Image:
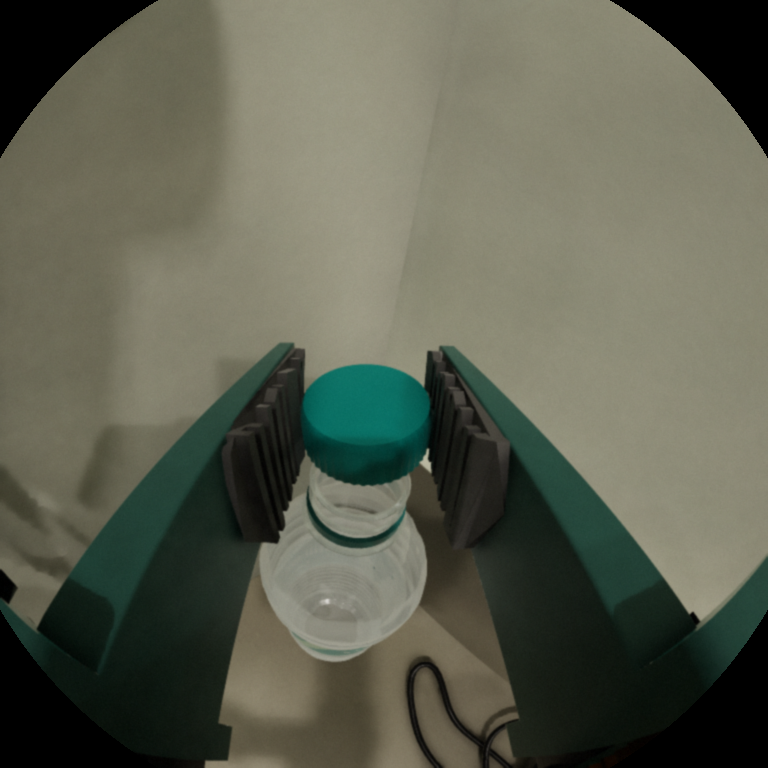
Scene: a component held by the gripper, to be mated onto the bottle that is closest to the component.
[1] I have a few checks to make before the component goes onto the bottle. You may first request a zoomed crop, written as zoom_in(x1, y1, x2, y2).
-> zoom_in(250, 300, 490, 540)
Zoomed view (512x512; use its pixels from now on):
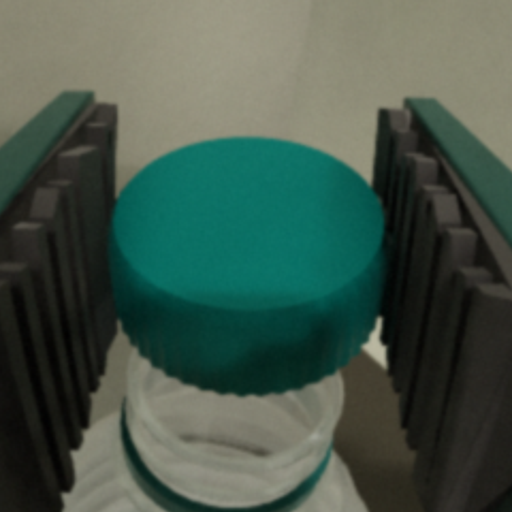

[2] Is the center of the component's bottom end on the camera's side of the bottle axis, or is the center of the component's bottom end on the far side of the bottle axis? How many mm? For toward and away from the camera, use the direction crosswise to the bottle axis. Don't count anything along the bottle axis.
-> 5 mm to the far side

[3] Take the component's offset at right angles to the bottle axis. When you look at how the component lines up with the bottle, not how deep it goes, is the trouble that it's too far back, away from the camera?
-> Yes

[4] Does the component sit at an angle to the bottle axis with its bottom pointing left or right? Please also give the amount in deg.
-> 7° right

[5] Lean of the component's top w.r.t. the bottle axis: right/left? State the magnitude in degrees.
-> 7° left

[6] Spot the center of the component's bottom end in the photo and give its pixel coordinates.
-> (248, 287)

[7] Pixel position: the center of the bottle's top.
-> (237, 373)

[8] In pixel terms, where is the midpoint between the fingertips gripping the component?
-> (247, 188)

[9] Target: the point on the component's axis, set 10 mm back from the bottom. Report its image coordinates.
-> (248, 223)

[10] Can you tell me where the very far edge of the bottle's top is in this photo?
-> (251, 296)

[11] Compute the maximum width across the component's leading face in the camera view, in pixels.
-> 266

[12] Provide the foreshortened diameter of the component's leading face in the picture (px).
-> 192

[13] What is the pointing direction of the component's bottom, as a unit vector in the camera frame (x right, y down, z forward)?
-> [-0.04, 0.81, 0.59]

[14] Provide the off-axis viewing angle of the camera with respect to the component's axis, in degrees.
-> 44

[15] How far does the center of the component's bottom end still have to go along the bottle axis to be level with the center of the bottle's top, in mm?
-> 11 mm

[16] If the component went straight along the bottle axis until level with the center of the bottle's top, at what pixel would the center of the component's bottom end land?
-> (237, 346)
